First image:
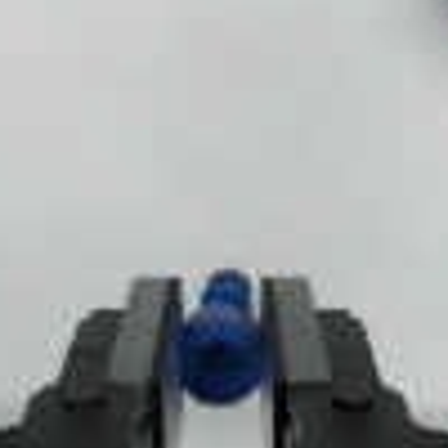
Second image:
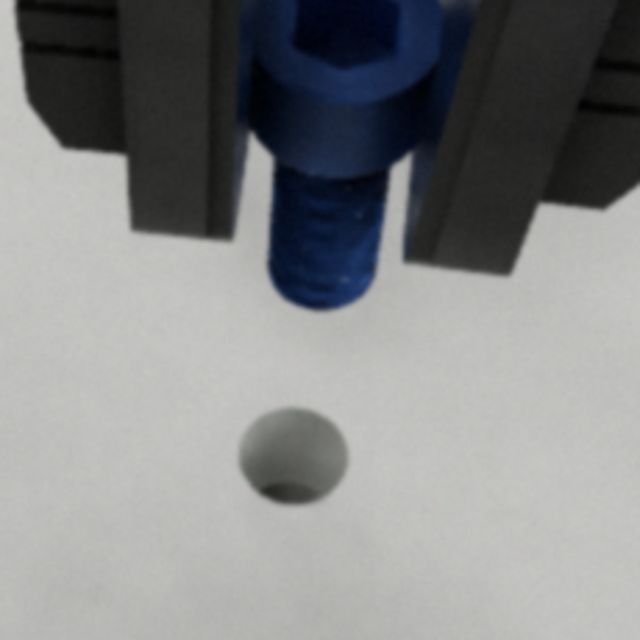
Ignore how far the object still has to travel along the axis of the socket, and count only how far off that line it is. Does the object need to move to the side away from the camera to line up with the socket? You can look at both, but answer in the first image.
Yes
